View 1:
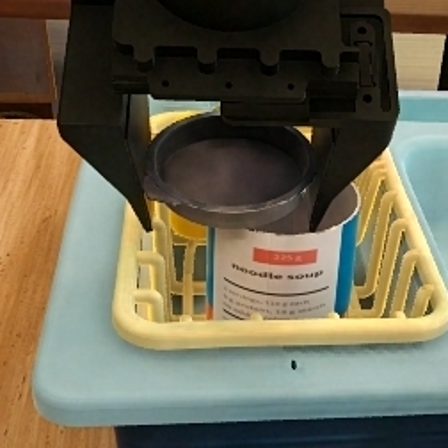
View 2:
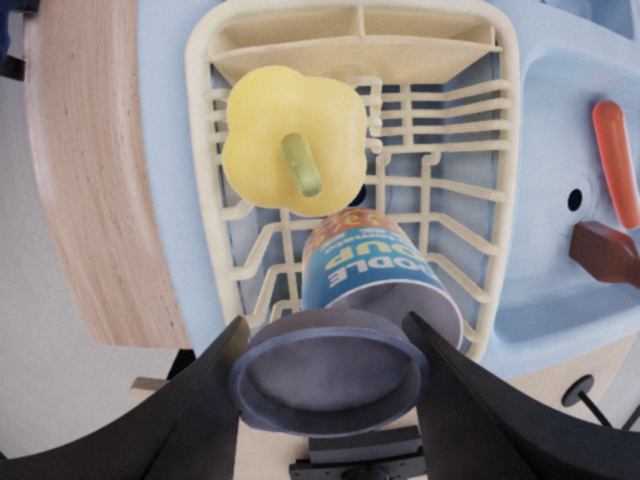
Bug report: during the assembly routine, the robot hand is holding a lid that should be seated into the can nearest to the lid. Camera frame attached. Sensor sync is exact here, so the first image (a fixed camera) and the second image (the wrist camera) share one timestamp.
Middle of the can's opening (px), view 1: (285, 194)
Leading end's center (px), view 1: (232, 180)
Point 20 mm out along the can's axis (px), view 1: (288, 151)
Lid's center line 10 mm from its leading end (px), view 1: (232, 160)
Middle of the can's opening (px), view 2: (385, 351)
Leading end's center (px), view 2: (328, 369)
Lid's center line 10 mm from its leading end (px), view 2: (329, 392)
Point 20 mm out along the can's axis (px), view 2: (397, 391)
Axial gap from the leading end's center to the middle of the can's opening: 6.2 mm
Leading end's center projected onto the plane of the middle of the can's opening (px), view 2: (327, 357)
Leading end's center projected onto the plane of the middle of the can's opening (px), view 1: (231, 194)
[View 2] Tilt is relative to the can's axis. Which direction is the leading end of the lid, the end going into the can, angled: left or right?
right
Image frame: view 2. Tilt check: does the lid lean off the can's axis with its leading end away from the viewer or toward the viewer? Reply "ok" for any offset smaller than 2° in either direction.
Toward
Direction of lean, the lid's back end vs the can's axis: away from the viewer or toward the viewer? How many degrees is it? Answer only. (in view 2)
8° away
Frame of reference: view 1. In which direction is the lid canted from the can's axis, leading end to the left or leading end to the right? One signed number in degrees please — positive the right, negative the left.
1
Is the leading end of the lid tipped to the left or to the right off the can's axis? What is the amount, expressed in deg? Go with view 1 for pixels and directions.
1° right
